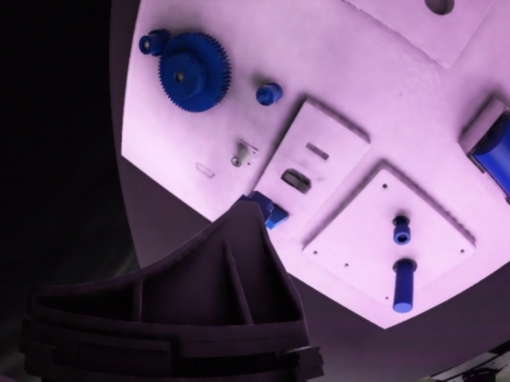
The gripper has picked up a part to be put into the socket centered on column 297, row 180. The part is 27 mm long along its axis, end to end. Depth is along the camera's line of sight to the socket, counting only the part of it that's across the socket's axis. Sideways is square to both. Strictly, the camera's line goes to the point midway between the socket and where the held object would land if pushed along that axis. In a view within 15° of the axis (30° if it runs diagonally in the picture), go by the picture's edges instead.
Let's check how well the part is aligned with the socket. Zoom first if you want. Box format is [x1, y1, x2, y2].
[220, 120, 330, 230]
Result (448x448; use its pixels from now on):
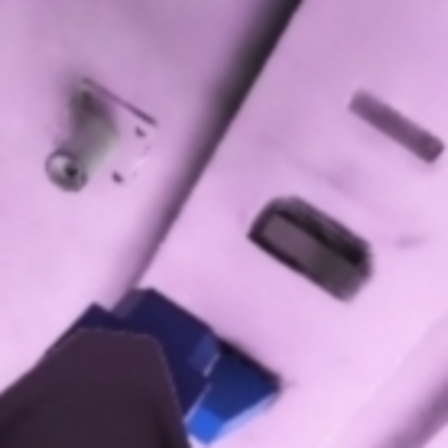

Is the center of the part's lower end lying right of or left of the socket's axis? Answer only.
Left

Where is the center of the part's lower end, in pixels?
[171, 325]

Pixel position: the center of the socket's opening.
[314, 246]

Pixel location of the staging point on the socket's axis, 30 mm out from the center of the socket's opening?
[258, 344]

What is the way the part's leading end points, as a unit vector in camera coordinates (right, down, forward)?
[0.46, -0.51, 0.73]

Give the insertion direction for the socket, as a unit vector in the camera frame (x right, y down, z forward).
[0.42, -0.54, 0.73]

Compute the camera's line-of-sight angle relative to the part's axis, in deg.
44°

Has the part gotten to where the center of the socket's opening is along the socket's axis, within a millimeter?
No

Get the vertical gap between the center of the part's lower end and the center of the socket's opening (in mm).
33.0 mm

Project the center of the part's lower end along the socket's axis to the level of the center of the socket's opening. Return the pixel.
[244, 221]

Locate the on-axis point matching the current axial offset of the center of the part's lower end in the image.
[252, 355]

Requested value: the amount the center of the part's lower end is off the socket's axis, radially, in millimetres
13.6 mm
